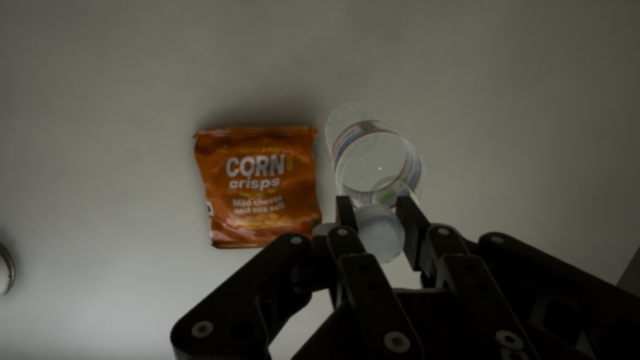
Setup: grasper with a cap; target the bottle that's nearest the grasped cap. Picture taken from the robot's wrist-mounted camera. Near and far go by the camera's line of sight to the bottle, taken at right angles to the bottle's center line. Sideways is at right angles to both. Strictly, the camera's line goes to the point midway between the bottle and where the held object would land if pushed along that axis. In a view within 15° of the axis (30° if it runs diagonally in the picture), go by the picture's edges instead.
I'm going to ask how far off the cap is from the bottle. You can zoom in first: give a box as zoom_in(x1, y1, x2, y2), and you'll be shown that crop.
zoom_in(280, 140, 450, 310)
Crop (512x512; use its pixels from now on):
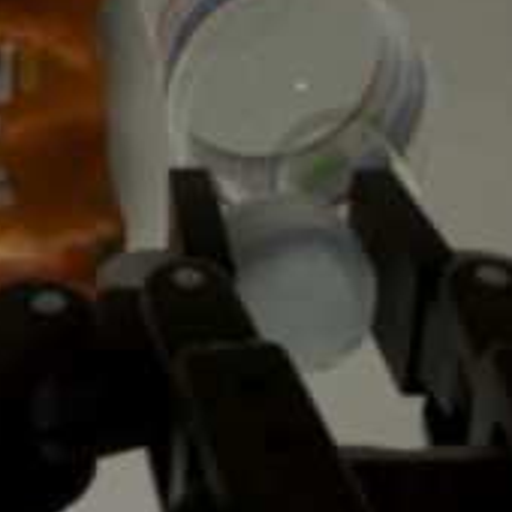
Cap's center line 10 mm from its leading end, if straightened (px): [289, 298]
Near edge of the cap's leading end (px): [243, 199]
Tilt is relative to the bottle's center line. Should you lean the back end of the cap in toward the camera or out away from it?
away
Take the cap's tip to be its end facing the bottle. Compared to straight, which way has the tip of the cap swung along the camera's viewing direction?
Away from the camera
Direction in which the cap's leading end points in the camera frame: [-0.05, -0.29, 0.95]
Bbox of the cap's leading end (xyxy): [196, 191, 358, 338]
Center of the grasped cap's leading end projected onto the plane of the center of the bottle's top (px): [244, 179]
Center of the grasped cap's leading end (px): [277, 266]
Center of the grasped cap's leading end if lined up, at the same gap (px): [389, 263]
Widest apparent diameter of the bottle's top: 145 px
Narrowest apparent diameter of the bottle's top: 124 px
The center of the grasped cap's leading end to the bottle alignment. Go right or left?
Right
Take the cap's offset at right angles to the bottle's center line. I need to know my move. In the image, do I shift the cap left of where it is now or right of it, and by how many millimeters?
Right of it, 17.8 mm
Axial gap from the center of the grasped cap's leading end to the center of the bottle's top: 34.7 mm
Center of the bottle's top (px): [338, 176]
